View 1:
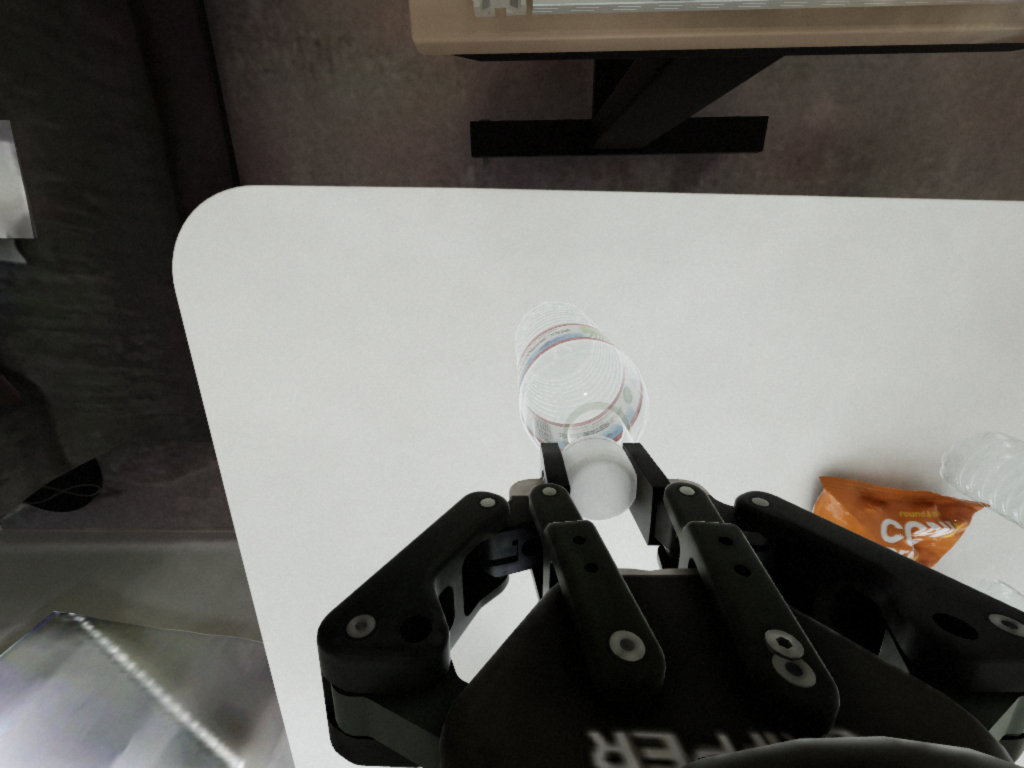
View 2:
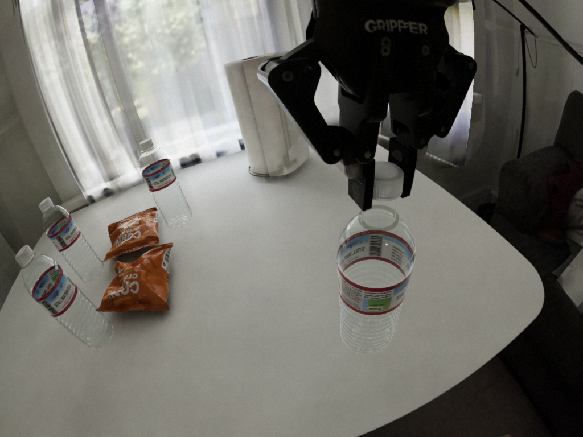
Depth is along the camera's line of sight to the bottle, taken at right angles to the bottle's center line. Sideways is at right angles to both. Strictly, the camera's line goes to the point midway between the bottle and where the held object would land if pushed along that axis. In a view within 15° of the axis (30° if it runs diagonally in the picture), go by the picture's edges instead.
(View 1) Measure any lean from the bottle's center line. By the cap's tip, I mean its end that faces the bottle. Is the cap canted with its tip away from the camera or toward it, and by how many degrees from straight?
Tip away from the camera, 3°

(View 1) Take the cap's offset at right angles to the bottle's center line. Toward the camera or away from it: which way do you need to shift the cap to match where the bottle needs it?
Toward

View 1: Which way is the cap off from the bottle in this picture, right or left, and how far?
Left, 7 mm
